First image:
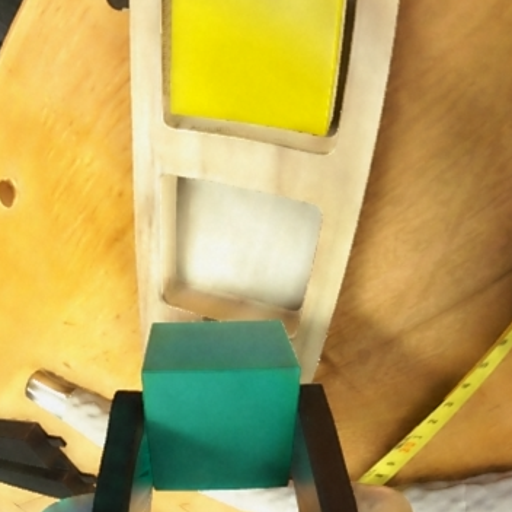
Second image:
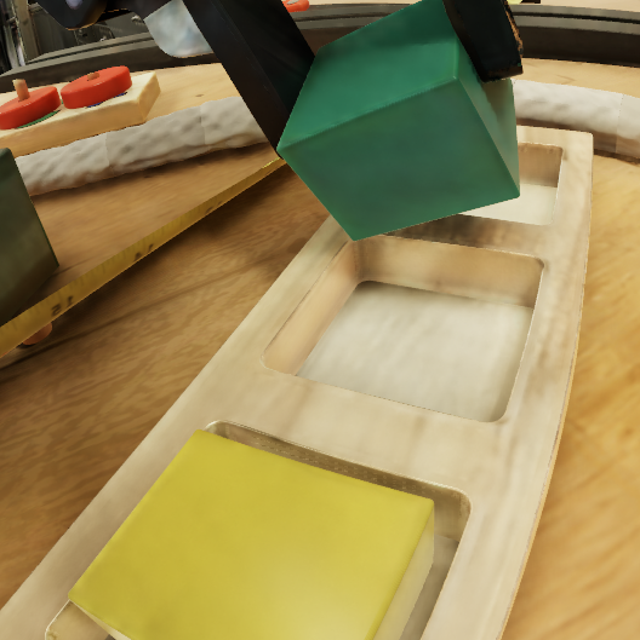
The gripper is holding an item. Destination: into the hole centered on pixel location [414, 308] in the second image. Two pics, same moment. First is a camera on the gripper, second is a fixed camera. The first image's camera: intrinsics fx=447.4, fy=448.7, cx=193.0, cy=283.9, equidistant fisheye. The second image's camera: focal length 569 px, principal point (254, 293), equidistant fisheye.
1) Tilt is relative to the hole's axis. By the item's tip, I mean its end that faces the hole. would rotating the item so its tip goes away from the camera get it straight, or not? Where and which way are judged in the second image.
no

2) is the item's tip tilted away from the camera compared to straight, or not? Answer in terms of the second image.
yes

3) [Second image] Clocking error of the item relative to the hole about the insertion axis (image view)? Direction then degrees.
CCW 7 deg

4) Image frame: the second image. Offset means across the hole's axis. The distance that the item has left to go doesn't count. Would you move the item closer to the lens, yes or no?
Yes

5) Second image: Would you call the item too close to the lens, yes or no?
No

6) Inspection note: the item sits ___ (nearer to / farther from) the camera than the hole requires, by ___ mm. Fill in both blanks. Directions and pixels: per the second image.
Farther from, 26.9 mm

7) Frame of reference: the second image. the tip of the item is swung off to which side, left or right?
right

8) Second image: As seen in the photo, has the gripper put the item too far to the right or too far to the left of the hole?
It has put it too far to the right.

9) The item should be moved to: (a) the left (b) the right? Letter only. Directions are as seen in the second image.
a

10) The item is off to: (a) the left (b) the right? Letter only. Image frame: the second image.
b
